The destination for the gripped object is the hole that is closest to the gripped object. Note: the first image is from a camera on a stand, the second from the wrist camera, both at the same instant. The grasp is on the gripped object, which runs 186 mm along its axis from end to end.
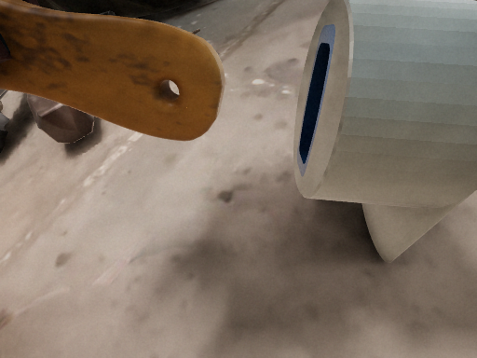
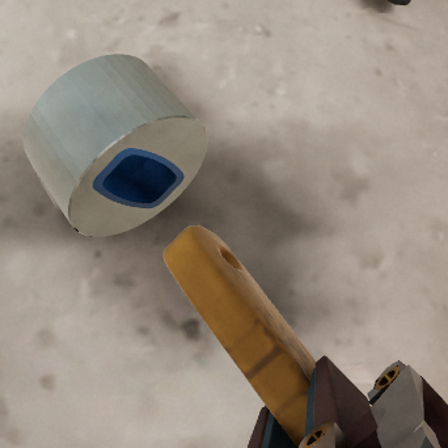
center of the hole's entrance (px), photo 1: (311, 107)
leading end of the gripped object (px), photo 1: (221, 100)
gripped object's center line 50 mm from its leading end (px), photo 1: (78, 63)
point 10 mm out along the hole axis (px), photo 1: (283, 105)
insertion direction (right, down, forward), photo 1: [1.00, 0.09, -0.04]
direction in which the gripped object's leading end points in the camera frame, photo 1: [0.97, 0.23, 0.06]
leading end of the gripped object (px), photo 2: (189, 241)
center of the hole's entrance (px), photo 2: (141, 180)
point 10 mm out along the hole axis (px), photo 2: (155, 198)
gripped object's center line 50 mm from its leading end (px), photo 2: (266, 347)
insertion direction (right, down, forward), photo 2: [-0.60, -0.71, 0.37]
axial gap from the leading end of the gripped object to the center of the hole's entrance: 32 mm
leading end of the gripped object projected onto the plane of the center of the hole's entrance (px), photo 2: (141, 180)
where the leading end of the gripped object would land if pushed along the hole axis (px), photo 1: (311, 106)
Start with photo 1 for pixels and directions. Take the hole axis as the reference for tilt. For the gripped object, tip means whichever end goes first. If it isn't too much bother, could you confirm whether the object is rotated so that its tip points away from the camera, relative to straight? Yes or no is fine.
Yes
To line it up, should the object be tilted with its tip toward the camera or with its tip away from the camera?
Tilt it 3.1° with its tip toward the camera.
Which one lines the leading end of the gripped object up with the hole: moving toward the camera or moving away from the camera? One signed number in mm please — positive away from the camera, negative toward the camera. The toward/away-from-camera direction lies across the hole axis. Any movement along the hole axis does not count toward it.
0
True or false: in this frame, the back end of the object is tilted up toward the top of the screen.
True
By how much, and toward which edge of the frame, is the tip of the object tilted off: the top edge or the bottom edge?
10.0° toward the bottom edge
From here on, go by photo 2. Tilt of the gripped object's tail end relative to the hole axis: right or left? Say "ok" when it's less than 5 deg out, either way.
ok
